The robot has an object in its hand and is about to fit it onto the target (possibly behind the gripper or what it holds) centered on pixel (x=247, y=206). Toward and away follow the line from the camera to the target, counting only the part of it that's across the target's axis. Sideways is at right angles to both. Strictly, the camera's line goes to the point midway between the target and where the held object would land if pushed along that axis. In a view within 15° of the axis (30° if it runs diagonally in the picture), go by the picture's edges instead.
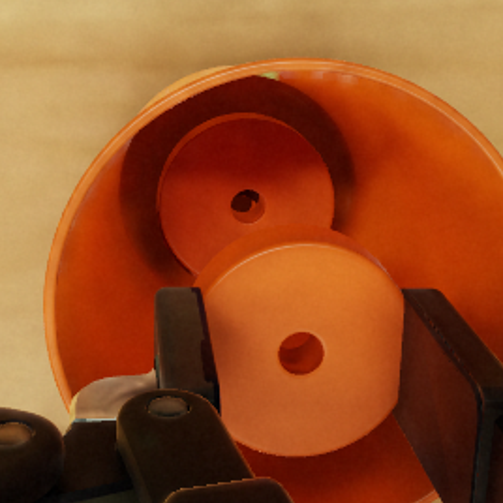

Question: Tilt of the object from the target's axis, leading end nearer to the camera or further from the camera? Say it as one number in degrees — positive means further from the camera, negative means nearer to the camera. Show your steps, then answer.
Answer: If it were straight, the object would be seen about 22° from end-on
It's seen about 26° from end-on
Its back end leans 26 - 22 = 4° further from the camera, so its leading end points nearer to the camera
Answer: -4
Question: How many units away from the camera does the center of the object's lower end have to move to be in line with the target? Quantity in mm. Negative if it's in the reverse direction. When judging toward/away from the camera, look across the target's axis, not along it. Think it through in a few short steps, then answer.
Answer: Leading end at [290, 326], target at [247, 206]
Gap along the axis ≈ 43.4 mm
Pushed straight on, it lands at [256, 252]
Its miss has a component of 46.3 px further from the camera
Scale that way ≈ 4.61 px/mm
Offset = 46.3 / 4.61 = 10.0 mm
Answer: -10.0
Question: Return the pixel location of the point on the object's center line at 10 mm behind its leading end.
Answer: [301, 352]
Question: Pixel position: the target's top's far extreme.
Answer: [284, 283]
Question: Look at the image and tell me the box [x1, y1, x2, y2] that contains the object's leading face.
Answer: [181, 222, 398, 426]
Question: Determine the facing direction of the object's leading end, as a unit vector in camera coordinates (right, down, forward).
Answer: [-0.03, -0.20, 0.98]
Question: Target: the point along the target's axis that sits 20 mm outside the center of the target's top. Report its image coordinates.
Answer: [260, 231]
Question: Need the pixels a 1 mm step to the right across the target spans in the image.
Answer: 4.8
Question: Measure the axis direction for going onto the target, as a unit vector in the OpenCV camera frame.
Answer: [-0.02, -0.14, 0.99]
